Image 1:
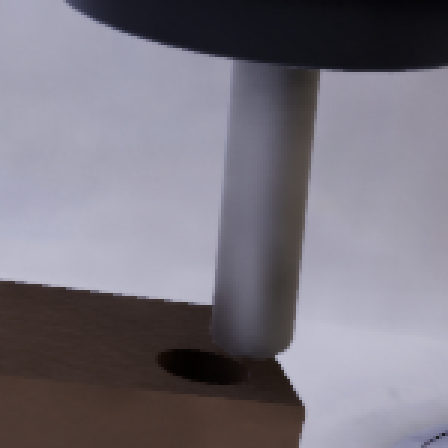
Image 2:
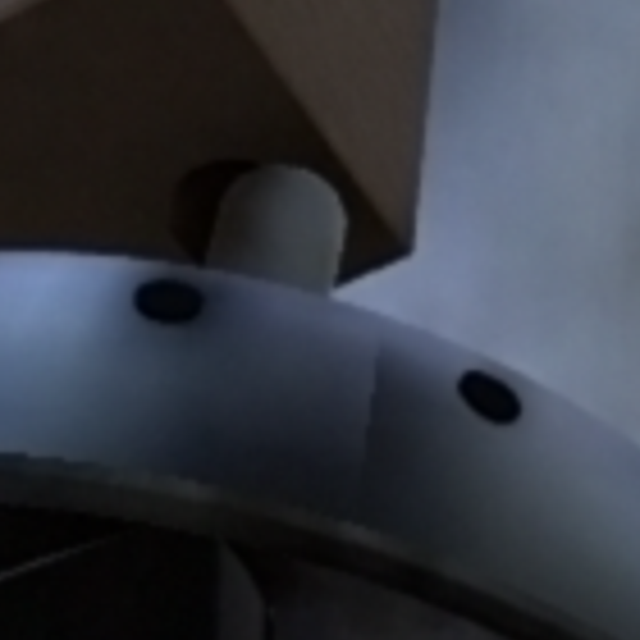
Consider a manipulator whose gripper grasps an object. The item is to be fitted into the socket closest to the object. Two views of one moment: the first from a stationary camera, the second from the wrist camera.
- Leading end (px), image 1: (250, 348)
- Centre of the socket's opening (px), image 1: (203, 366)
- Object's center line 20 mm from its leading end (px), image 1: (269, 140)
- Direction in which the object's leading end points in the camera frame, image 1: [-0.13, 0.87, 0.48]
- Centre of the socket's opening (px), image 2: (236, 217)
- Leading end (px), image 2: (285, 203)
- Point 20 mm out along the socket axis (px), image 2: (199, 421)
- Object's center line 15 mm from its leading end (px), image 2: (246, 373)
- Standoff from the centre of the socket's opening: 2.1 mm
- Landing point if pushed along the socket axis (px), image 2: (289, 183)
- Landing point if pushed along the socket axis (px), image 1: (246, 369)
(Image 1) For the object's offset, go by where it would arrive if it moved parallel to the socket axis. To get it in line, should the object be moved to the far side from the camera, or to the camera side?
To the camera side, 1.7 mm.
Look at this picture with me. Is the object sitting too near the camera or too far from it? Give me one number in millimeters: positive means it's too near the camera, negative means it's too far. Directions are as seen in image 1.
-1.7 mm
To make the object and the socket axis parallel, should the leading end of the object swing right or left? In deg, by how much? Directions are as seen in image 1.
Left, 5°
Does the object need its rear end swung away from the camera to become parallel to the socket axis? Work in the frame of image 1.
Yes
